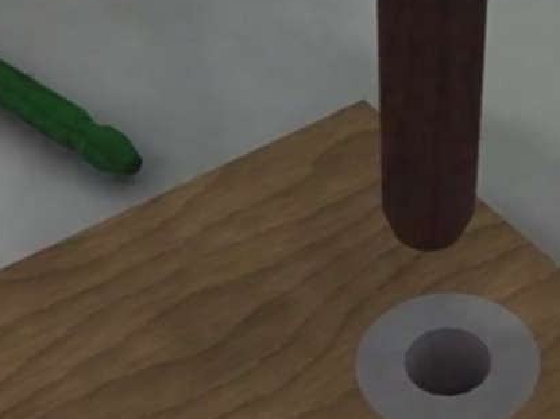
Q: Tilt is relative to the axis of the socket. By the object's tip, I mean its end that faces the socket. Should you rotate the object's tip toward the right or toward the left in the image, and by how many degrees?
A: Toward the right, 2°
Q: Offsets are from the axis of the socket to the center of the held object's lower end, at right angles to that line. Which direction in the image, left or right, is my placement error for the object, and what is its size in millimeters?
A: Left, 2.1 mm
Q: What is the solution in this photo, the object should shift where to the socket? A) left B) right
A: B
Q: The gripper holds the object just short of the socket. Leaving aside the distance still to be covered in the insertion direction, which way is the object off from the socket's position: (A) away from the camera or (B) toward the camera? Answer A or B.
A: A
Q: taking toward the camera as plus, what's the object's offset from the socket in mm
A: -2.0 mm
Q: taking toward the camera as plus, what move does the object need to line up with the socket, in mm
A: +2.0 mm
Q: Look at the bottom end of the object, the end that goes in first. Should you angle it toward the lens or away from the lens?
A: toward
